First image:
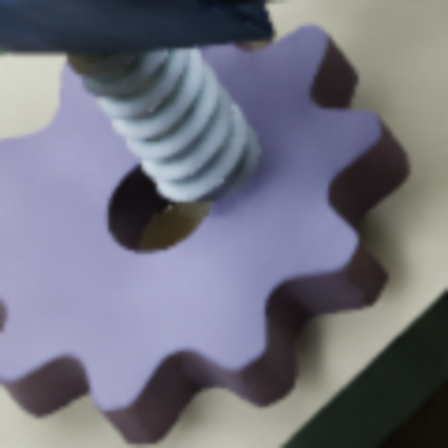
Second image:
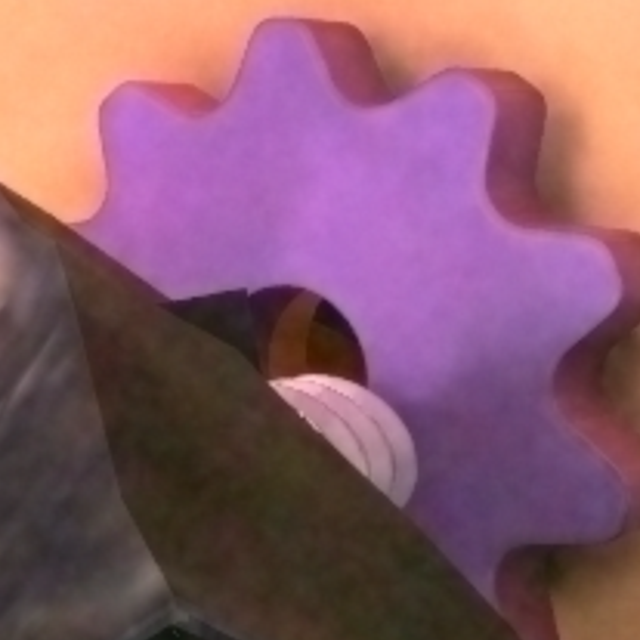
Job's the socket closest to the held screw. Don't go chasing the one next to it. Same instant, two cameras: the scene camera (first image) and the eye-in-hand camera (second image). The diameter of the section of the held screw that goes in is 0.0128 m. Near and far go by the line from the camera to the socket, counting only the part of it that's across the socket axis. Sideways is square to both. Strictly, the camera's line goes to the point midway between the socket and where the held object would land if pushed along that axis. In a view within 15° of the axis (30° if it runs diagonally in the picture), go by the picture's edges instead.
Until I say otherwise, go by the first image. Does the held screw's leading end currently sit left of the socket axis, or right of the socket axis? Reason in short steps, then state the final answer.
Leading end at x=216, y=164, socket at x=159, y=201
Gap along the axis ≈ 0.8 mm
Pushed straight in, it lands at x=219, y=168
Its miss has a component of 67.5 px right
Scale that way ≈ 8.86 px/mm
Offset = 67.5 / 8.86 = 7.6 mm
=> Right
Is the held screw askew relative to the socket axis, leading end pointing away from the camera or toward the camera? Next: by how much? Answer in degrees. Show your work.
Leading end at x=216, y=164
10 mm back along its center line: x=180, y=113
If it were straight, that would be at x=179, y=117
The difference has a component of 2.2 px away from the camera
At about 6.6 px/mm, that's 2.2 / 6.6 = 0.3 mm
Its tail end leans asin(0.3 / 10) = 2° that way, so its leading end points toward the camera
=> Toward, 2°
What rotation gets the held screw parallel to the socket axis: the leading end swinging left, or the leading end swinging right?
Right
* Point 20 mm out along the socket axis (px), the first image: x=83, y=108
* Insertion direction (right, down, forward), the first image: [0.46, 0.54, 0.71]
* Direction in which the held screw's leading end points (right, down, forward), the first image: [0.44, 0.58, 0.68]
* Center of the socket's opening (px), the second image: x=286, y=374
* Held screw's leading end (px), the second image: x=351, y=451
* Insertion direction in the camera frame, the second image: [0.66, 0.03, 0.75]
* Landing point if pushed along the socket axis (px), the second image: x=356, y=450
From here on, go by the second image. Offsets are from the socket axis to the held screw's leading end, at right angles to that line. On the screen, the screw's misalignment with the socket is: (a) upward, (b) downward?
(b) downward
